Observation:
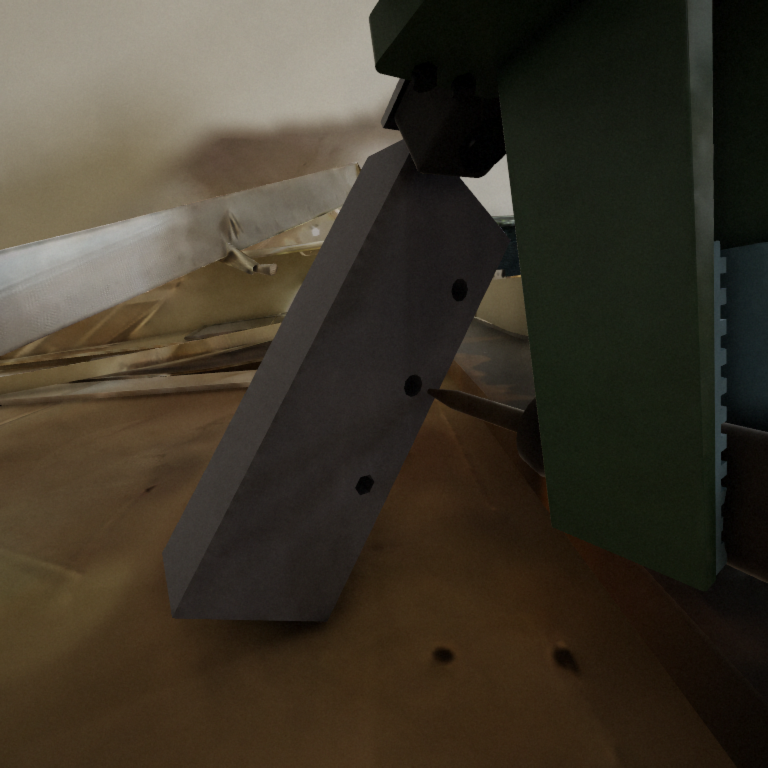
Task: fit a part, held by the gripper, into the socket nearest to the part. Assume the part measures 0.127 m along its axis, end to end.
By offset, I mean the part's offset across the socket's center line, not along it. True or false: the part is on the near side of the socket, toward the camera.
False
